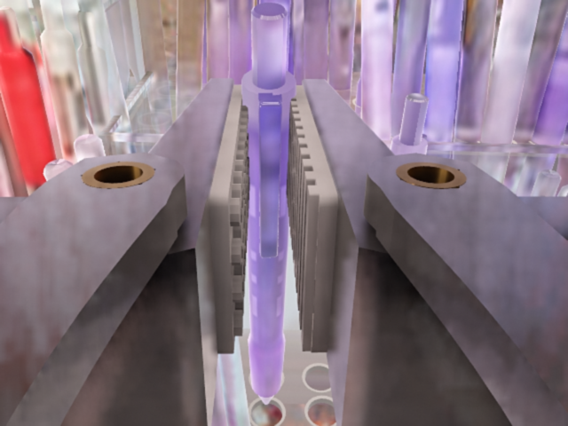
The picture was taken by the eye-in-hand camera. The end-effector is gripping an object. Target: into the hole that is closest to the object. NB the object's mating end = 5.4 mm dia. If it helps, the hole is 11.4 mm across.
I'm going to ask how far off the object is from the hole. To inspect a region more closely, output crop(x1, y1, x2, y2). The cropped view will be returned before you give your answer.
crop(220, 316, 330, 426)
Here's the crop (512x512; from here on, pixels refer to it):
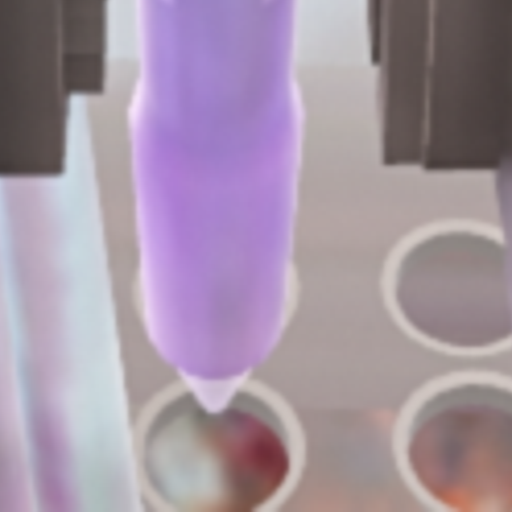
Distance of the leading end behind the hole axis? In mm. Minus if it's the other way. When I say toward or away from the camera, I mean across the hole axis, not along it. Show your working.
Leading end at [214, 405], hole at [216, 449]
Gap along the axis ≈ 1.0 mm
Pushed straight in, it lands at [214, 413]
Its miss has a component of 35.3 px away from the viewer
Scale that way ≈ 11.27 px/mm
Offset = 35.3 / 11.27 = 3.1 mm
So: 3.1
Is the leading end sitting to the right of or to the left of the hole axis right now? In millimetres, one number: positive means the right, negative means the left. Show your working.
Leading end at [214, 405], hole at [216, 449]
Gap along the axis ≈ 1.0 mm
Pushed straight in, it lands at [214, 413]
Its miss has a component of 3.0 px to the left
Scale that way ≈ 12.8 px/mm
Offset = 3.0 / 12.8 = 0.2 mm
So: -0.2
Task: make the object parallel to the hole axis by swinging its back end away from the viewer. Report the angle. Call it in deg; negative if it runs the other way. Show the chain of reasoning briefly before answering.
If it were straight, the object would be seen about 35° from end-on
It's seen about 24° from end-on
Its back end leans 35 - 24 = 11° toward the viewer, so its leading end points away from the viewer
So: 11
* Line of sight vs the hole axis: 34°
